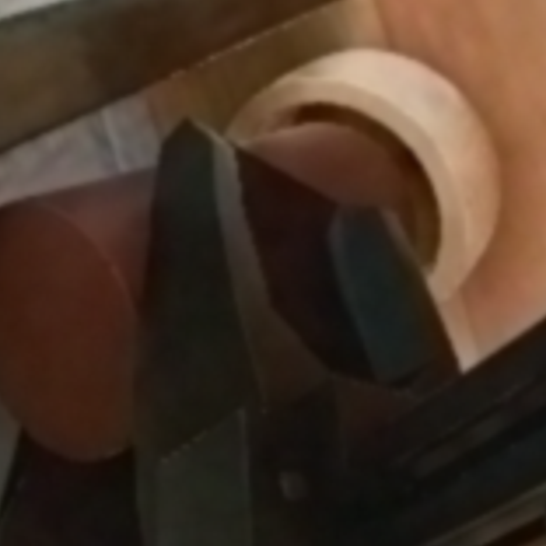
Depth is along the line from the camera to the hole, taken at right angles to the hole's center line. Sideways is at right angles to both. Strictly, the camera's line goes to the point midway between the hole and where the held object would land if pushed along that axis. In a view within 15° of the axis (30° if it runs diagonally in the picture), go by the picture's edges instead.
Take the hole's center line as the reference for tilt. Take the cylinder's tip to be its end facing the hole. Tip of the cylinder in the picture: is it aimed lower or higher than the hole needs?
lower
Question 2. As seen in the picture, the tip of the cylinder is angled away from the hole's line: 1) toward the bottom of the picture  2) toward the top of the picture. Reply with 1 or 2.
1
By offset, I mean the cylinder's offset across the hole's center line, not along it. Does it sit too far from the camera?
No.
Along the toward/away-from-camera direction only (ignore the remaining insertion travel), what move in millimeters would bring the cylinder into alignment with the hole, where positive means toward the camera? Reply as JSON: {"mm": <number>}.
{"mm": -3}
